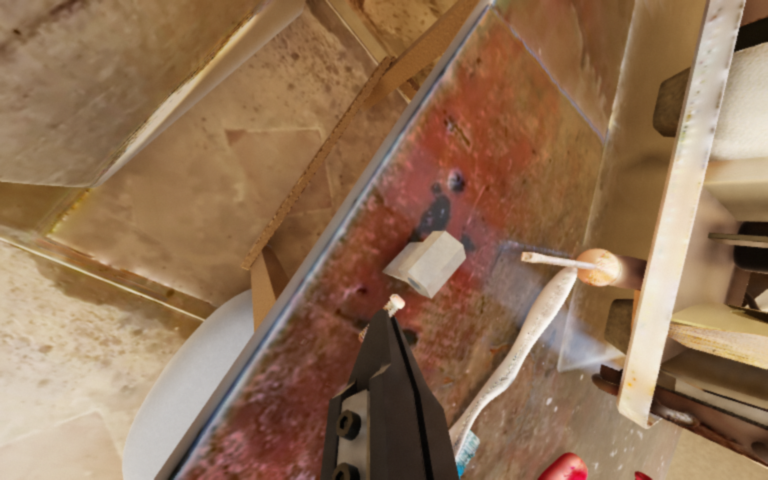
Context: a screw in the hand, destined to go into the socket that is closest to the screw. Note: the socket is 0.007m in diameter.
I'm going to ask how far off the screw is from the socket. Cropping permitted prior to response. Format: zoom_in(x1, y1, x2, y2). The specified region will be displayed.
zoom_in(340, 240, 460, 360)
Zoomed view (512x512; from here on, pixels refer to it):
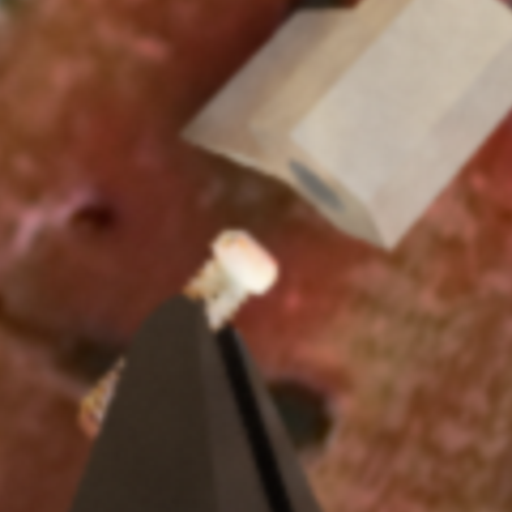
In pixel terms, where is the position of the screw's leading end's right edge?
(283, 269)
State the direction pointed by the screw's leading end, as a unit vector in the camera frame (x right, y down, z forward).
[0.67, -0.75, -0.01]
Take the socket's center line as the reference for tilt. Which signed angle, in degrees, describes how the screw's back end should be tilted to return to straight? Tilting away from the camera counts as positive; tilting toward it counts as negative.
-16.4°
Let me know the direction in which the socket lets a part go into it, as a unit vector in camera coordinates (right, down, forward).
[0.68, -0.68, 0.26]
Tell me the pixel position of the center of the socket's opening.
(316, 186)
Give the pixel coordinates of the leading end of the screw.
(258, 245)
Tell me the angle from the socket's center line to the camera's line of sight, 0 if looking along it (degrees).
77.2
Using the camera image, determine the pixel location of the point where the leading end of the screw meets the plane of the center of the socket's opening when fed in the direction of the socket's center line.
(310, 188)
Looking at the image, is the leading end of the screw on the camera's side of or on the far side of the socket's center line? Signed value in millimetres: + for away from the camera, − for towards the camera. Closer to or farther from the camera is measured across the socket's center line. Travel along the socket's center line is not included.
2.5
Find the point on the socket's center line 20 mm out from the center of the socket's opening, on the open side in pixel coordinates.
(170, 349)
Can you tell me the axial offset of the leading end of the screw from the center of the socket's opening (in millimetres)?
7.4
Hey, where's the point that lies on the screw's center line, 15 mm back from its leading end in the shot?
(152, 363)
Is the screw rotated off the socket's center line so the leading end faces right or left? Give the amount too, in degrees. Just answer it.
0.1° right
